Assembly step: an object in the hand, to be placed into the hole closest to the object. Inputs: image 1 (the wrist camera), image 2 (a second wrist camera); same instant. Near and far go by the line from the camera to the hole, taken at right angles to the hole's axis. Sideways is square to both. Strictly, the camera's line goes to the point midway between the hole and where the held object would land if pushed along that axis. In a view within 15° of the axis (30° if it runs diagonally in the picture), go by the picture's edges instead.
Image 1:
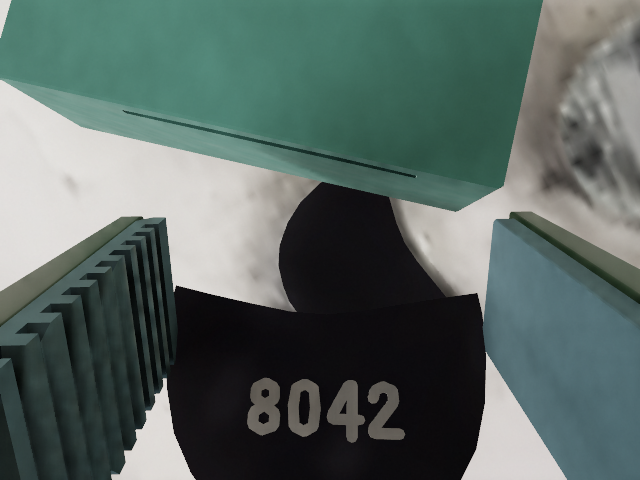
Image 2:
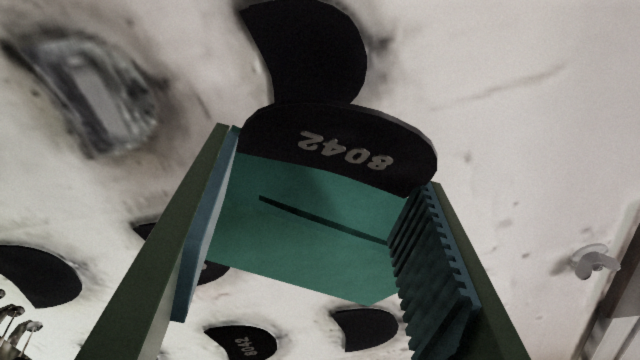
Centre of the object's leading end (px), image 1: (326, 287)
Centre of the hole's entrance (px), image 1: (267, 143)
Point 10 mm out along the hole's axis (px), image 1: (254, 197)
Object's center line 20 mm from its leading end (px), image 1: (322, 408)
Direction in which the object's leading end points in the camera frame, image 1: [0.04, -0.94, 0.33]
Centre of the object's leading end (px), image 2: (323, 175)
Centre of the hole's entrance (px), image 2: (330, 223)
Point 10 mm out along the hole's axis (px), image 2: (345, 211)
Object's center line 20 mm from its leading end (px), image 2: (346, 150)
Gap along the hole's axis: 22.6 mm
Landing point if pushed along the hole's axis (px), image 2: (288, 208)
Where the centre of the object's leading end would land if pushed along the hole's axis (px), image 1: (355, 163)

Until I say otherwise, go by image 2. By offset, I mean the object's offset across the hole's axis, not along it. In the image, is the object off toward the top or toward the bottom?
Top

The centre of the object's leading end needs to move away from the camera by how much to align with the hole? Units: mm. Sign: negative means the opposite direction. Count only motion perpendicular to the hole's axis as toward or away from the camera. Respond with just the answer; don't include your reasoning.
9.5

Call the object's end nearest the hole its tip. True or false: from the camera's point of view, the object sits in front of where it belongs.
True

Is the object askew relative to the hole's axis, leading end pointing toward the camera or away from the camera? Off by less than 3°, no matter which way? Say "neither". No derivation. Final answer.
Away

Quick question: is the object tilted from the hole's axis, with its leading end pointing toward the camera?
No

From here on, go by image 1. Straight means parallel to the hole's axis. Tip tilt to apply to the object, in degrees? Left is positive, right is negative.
-9°

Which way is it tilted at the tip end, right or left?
left

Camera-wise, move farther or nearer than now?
Farther

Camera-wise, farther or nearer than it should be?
Nearer
